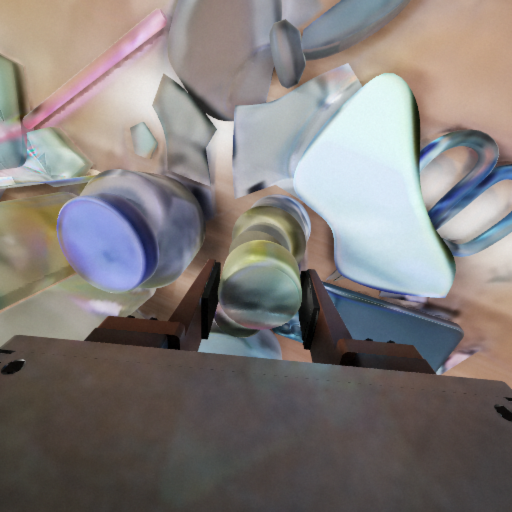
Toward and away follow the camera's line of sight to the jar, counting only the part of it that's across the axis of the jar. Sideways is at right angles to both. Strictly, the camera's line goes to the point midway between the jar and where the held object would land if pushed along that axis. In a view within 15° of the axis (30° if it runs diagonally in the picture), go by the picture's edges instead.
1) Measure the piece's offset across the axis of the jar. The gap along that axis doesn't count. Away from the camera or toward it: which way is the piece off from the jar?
away
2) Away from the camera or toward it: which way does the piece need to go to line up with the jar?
toward
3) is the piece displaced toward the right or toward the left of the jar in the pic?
toward the right
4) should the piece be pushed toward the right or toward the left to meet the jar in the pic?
toward the left
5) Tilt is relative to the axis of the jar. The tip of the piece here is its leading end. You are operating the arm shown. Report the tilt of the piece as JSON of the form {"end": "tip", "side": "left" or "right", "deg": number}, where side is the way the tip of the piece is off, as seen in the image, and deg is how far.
{"end": "tip", "side": "left", "deg": 13}
